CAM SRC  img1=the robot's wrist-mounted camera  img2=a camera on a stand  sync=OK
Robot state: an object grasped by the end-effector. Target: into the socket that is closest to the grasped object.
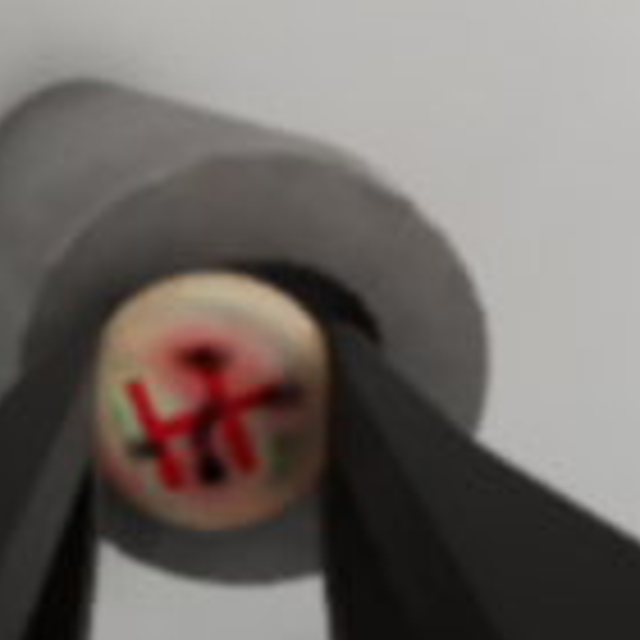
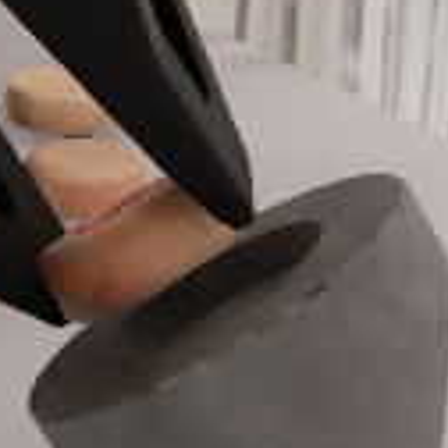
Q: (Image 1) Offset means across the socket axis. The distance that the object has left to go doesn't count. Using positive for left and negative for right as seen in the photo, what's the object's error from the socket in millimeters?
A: +5 mm
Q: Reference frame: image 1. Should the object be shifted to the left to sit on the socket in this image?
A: No
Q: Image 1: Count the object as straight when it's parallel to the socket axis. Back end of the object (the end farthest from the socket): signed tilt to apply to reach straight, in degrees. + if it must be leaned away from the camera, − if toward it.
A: 6°
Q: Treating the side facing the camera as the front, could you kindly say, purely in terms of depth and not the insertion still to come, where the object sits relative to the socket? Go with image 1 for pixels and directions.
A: In front of it
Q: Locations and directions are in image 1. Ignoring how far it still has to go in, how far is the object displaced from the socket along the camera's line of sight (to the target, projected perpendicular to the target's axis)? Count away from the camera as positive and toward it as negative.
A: -3 mm
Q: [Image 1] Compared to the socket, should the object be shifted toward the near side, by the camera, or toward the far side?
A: Toward the far side, 3 mm.
